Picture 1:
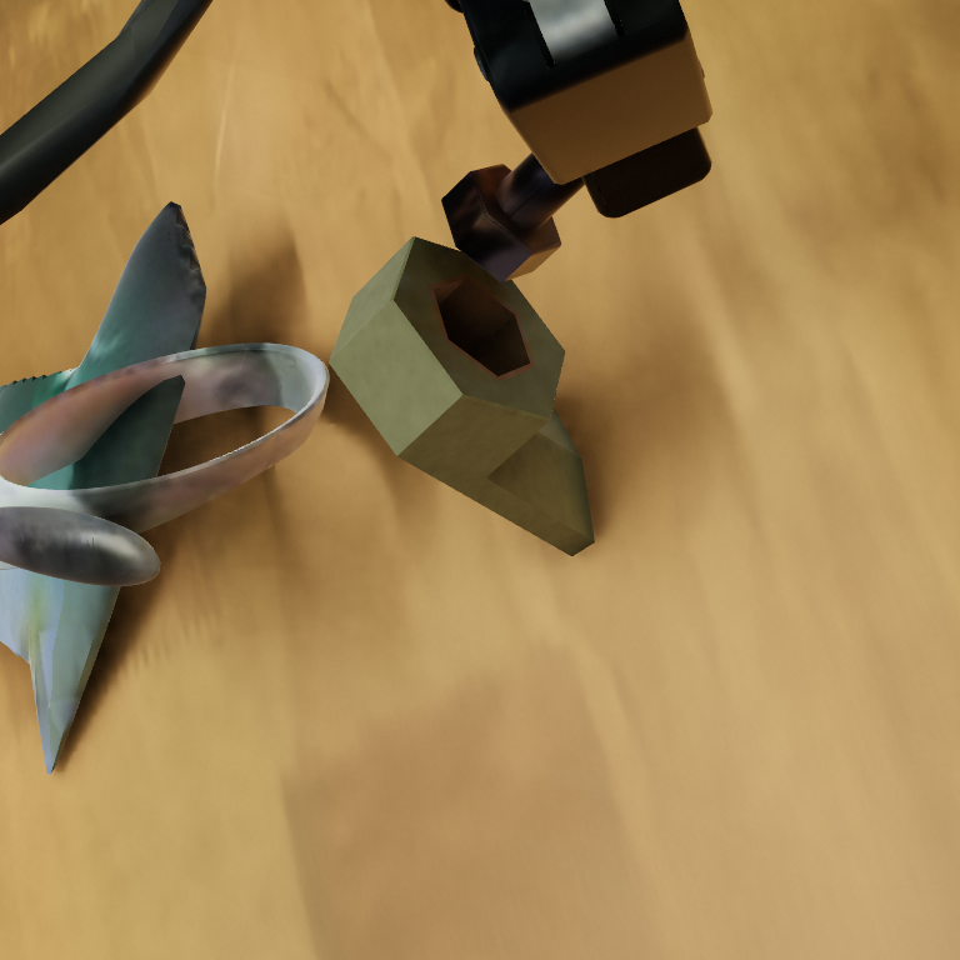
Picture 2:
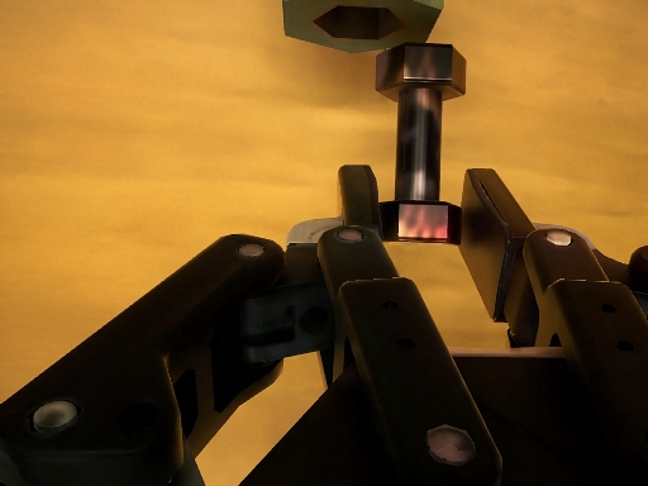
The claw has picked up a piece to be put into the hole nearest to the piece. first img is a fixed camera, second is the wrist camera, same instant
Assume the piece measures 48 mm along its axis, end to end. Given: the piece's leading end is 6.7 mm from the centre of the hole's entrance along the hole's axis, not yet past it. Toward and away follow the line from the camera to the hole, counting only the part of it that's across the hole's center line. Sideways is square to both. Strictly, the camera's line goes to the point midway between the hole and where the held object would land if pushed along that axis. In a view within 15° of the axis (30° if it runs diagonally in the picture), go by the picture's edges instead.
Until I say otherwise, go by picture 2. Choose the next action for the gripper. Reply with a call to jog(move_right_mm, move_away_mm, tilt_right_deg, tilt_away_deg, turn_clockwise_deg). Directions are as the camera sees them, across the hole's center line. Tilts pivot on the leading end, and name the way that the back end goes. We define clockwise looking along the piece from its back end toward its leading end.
jog(-15.9, -1.8, 0, -1, 0)
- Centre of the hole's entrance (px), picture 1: [482, 326]
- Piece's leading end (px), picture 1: [483, 240]
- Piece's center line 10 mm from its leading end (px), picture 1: [516, 208]
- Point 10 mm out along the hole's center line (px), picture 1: [515, 295]
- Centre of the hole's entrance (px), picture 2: [359, 23]
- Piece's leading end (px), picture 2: [421, 53]
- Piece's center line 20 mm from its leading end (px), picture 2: [419, 131]
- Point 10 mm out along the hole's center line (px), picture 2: [357, 62]
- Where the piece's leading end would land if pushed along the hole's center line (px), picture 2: [422, 27]
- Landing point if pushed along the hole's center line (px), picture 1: [461, 261]
